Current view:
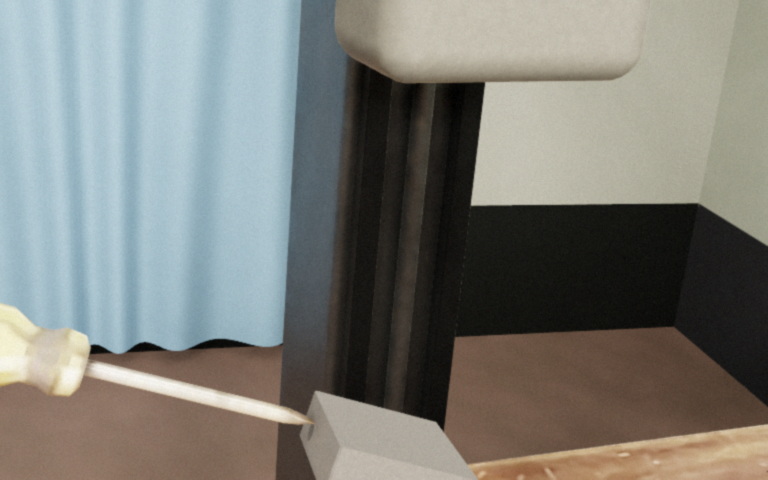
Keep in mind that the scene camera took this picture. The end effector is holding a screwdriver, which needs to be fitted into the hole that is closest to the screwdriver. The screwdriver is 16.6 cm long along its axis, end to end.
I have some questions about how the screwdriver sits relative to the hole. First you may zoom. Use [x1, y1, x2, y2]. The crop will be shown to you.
[230, 360, 350, 480]
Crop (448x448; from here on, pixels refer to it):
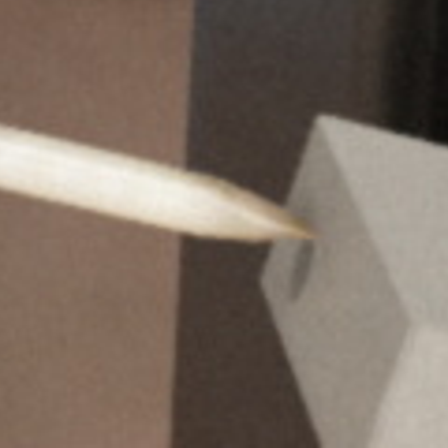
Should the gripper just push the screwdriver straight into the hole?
Not yet. Shift the screwdriver 3.1 mm toward the bottom of the picture and 3.5 mm to the far side. Then push it straight in.
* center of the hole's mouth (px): [301, 269]
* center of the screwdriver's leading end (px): [311, 232]
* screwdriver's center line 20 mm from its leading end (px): [76, 175]
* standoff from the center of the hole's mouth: 0.8 mm
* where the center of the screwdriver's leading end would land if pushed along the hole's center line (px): [321, 234]
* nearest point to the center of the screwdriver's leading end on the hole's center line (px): [291, 266]
